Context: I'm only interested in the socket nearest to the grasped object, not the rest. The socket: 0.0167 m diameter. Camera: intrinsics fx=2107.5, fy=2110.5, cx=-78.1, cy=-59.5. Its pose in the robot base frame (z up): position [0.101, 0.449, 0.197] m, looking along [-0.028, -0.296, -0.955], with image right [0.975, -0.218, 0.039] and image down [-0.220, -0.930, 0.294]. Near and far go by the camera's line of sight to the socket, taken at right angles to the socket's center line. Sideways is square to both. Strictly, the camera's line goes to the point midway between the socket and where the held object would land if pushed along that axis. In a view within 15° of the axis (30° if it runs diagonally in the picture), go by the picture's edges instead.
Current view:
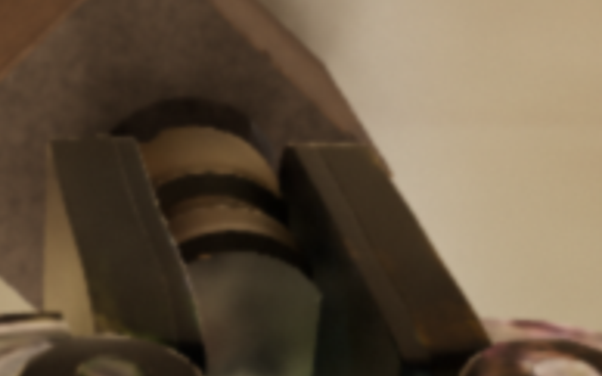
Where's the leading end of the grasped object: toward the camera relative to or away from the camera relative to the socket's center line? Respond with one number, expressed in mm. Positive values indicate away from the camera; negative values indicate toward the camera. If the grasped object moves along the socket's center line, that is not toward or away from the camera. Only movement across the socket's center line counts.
-2
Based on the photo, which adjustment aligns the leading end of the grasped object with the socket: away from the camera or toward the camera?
Away
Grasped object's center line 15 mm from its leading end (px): [215, 291]
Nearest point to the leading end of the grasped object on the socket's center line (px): [197, 224]
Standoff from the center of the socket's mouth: 8 mm
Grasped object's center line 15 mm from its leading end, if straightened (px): [216, 286]
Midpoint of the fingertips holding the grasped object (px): [200, 256]
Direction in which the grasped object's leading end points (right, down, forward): [-0.03, -0.32, 0.95]
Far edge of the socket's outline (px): [214, 268]
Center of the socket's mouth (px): [183, 187]
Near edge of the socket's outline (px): [151, 103]
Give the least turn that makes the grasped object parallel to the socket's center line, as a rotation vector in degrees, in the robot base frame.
[-2, 1, 0]
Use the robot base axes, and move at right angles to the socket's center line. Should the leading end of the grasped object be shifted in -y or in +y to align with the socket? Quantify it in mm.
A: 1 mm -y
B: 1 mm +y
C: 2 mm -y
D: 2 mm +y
C
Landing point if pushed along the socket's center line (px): [171, 168]
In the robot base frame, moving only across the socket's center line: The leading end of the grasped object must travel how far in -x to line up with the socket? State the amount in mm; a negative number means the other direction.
-1
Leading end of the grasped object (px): [185, 205]
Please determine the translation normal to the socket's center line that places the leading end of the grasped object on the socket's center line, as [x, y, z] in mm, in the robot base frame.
[0.7, -2.0, 0.0]
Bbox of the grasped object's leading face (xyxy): [93, 120, 277, 287]
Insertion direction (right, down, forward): [-0.04, -0.29, 0.95]
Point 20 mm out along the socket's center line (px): [223, 291]
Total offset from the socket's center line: 2 mm
